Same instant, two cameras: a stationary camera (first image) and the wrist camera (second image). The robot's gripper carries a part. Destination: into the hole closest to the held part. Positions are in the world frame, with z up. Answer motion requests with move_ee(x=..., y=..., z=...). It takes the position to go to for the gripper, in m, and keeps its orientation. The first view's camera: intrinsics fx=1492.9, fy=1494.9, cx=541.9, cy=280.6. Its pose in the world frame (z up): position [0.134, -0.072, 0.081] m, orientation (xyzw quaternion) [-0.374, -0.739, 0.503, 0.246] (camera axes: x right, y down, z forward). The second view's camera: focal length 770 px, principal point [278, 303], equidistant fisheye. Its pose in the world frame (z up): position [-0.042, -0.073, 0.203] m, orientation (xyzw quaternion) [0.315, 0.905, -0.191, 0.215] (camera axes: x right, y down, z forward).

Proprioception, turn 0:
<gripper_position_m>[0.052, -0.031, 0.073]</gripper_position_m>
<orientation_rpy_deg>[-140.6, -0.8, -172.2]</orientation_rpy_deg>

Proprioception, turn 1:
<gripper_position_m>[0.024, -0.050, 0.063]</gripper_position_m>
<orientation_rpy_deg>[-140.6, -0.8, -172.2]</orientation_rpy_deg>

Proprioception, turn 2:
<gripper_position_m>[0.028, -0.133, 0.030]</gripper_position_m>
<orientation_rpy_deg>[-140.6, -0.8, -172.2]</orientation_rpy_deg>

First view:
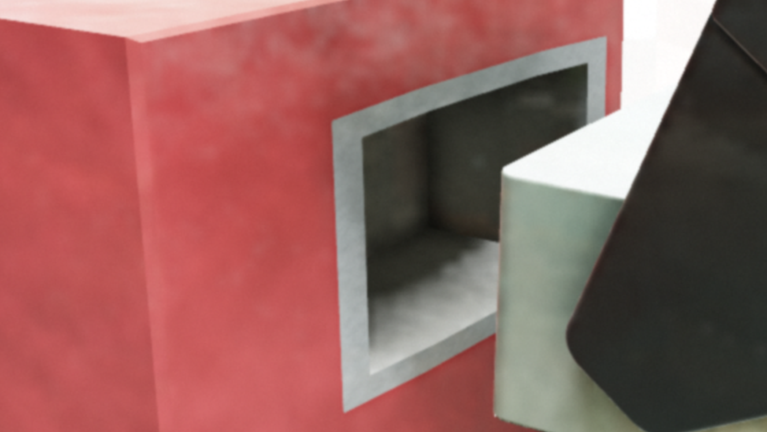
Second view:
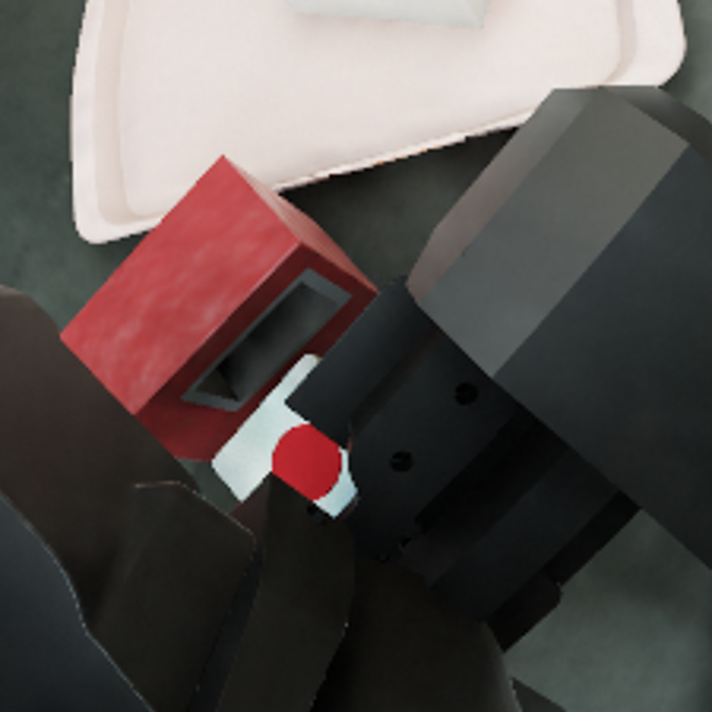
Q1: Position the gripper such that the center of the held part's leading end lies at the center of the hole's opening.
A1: move_ee(x=0.021, y=-0.150, z=0.027)
